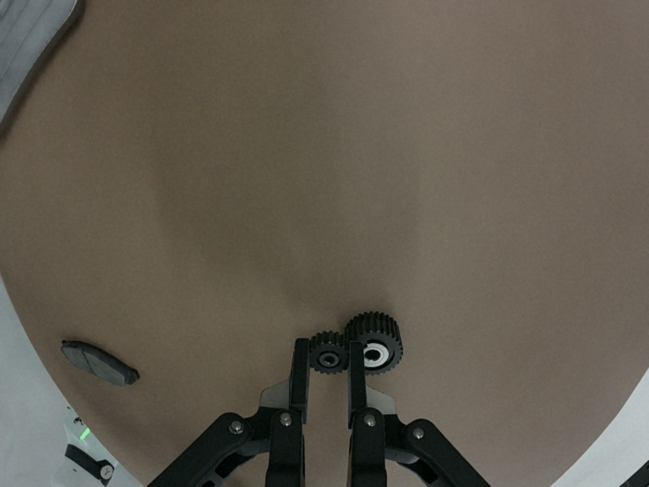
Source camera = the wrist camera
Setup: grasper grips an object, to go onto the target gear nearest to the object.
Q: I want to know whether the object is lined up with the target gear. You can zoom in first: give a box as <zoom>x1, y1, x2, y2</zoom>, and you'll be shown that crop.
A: <zoom>210, 210, 480, 480</zoom>
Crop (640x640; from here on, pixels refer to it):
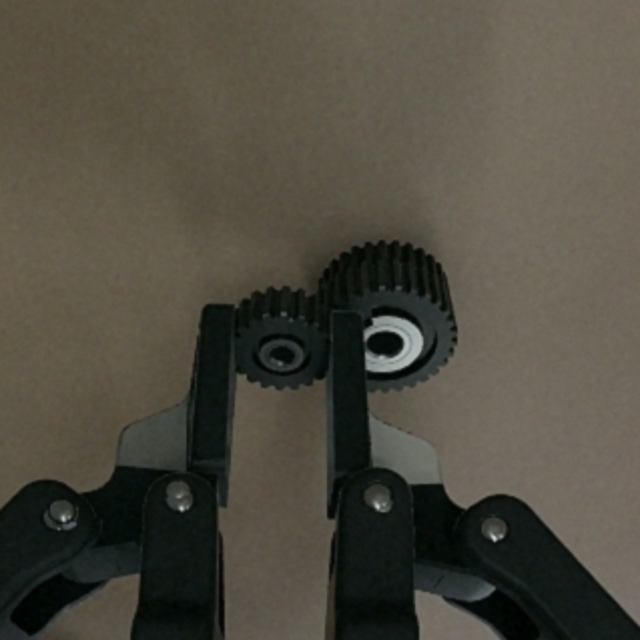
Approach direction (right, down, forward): [0.09, -0.36, 0.93]
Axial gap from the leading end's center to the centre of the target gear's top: 0.4 mm
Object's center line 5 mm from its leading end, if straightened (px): (282, 340)
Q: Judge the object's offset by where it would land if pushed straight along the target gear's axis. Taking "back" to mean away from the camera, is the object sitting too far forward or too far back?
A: too far forward
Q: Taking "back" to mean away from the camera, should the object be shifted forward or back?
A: back
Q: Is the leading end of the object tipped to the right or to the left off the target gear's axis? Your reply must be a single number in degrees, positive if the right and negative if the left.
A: -2
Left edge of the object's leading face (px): (231, 323)
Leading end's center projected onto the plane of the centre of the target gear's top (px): (284, 324)
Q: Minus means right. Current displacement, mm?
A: 21.7 mm
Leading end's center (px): (283, 325)
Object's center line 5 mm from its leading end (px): (282, 340)
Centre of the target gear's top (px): (384, 345)
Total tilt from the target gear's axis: 2 deg
